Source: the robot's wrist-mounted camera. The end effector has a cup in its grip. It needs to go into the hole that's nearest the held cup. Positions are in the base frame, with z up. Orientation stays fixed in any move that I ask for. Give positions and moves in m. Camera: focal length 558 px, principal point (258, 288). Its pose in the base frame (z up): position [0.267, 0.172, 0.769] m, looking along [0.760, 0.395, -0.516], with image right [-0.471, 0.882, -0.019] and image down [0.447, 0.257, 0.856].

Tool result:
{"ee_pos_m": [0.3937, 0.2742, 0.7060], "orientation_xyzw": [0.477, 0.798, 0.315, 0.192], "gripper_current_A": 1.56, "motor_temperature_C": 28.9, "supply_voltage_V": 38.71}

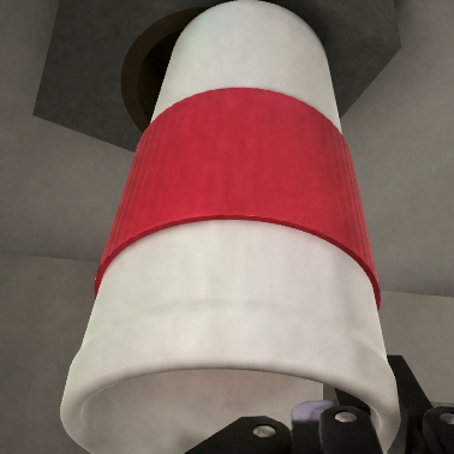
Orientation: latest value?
[0.477, 0.798, 0.315, 0.192]
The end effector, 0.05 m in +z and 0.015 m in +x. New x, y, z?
[0.4087, 0.2742, 0.7560]
